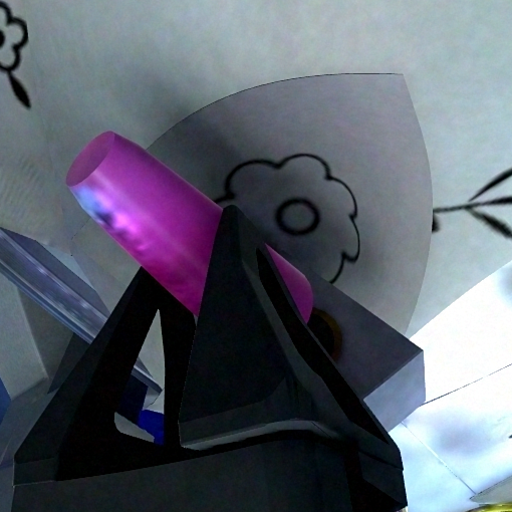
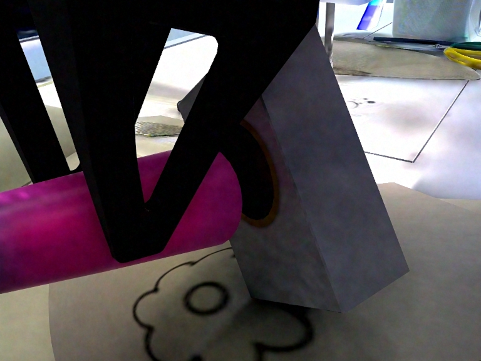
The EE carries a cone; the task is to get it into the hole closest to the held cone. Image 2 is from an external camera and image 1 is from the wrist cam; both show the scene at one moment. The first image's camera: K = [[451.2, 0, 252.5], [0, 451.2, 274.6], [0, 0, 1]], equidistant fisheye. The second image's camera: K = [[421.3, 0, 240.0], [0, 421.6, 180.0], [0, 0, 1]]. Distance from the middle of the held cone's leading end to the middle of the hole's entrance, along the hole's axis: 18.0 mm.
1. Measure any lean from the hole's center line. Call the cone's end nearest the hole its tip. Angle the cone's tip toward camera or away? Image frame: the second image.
toward

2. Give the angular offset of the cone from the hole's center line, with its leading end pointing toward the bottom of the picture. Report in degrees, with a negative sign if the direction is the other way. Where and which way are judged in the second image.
6

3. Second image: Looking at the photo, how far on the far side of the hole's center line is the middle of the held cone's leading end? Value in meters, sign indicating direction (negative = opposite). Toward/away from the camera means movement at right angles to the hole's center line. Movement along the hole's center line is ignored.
0.0000
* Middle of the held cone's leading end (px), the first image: (266, 310)
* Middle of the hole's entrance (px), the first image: (284, 347)
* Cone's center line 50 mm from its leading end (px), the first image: (177, 234)
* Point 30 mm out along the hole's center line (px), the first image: (260, 289)
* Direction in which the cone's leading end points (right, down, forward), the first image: [0.52, 0.48, 0.70]
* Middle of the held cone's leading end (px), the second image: (203, 195)
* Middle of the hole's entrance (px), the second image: (241, 171)
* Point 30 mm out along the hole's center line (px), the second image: (169, 198)
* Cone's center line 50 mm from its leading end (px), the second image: (67, 227)
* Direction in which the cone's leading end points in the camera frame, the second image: [0.66, -0.14, 0.74]
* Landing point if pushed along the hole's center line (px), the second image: (244, 179)
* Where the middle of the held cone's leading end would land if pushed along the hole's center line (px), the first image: (280, 342)

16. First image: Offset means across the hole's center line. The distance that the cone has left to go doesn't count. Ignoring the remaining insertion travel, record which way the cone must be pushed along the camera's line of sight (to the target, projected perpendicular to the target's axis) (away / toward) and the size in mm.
Toward, 3.0 mm
